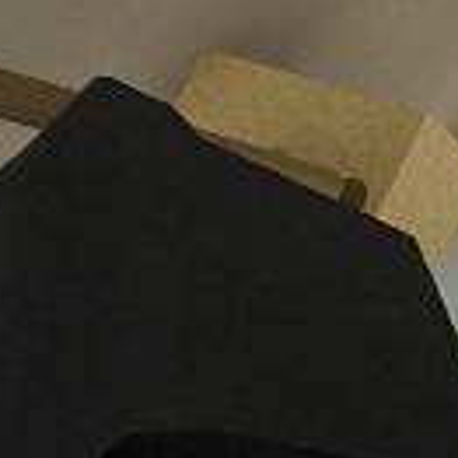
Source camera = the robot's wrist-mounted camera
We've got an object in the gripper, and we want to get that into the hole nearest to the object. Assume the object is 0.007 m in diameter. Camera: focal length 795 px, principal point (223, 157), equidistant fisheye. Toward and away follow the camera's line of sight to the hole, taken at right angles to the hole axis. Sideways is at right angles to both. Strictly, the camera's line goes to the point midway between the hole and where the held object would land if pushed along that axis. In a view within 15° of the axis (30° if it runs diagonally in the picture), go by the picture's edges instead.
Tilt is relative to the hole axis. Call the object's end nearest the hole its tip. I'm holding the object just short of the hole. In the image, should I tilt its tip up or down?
Down

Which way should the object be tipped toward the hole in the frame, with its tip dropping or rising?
dropping

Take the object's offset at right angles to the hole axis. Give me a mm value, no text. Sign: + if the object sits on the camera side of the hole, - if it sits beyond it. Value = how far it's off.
-2
